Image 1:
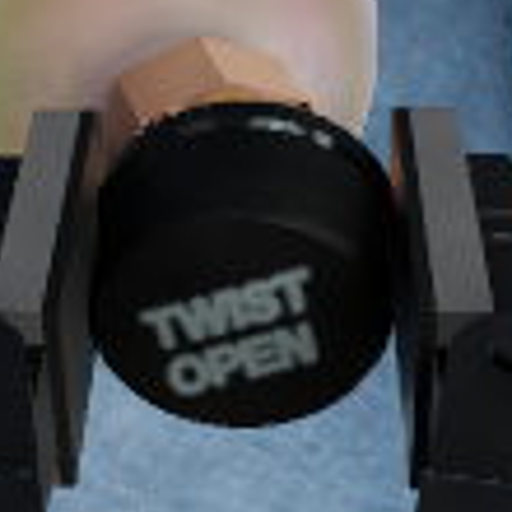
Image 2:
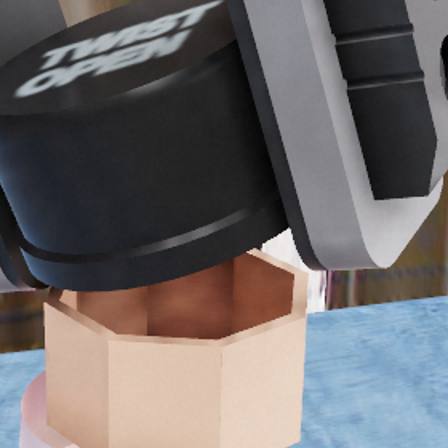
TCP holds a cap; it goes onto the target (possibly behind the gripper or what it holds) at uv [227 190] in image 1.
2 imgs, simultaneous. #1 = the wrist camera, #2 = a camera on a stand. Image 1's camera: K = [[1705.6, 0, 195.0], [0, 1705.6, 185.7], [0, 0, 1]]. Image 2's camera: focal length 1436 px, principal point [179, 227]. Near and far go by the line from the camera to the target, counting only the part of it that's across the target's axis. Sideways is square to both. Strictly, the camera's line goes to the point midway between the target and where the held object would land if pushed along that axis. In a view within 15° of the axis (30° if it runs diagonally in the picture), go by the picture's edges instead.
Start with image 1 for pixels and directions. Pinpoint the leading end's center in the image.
[246, 221]

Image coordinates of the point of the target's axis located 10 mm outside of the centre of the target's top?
[250, 232]

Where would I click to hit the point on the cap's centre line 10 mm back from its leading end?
[244, 283]

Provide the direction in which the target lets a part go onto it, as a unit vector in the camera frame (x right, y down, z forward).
[-0.23, -0.45, 0.86]

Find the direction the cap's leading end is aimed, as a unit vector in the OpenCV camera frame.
[0.04, -0.63, 0.78]

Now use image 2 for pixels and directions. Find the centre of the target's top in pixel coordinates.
[180, 286]

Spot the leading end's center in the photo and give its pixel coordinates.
[183, 203]

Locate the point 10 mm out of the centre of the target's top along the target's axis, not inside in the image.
[181, 193]

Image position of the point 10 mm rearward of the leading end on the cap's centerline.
[149, 112]

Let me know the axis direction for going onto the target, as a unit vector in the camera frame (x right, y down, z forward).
[-0.01, 0.93, 0.38]

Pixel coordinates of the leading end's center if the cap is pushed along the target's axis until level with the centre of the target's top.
[182, 284]

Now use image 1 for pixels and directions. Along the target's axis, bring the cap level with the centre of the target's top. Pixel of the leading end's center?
[226, 185]

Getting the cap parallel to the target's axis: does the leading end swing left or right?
left

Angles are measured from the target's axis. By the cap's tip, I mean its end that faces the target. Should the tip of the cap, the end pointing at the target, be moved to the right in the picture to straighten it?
No

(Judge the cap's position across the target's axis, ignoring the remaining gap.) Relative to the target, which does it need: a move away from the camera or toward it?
away

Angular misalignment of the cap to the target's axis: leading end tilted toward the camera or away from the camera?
toward
